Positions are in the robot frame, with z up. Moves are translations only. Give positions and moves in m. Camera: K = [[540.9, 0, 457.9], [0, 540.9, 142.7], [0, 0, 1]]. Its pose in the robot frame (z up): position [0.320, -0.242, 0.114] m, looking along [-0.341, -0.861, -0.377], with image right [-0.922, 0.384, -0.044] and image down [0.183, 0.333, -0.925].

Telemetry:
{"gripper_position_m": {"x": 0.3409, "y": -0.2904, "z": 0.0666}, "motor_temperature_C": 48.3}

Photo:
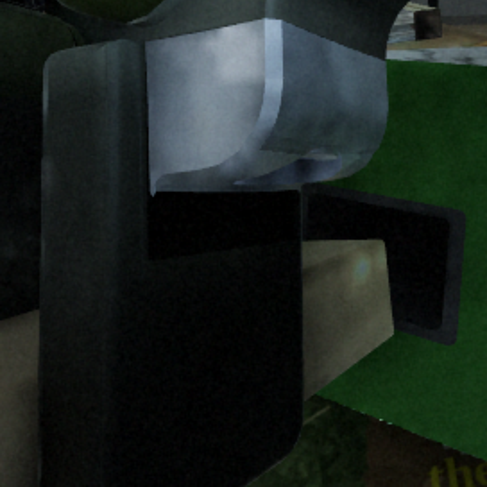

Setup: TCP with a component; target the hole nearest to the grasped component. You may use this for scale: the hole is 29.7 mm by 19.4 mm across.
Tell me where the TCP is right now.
{"x": 0.3409, "y": -0.2904, "z": 0.0666}

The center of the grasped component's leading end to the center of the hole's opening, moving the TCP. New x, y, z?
{"x": 0.3317, "y": -0.2956, "z": 0.0659}
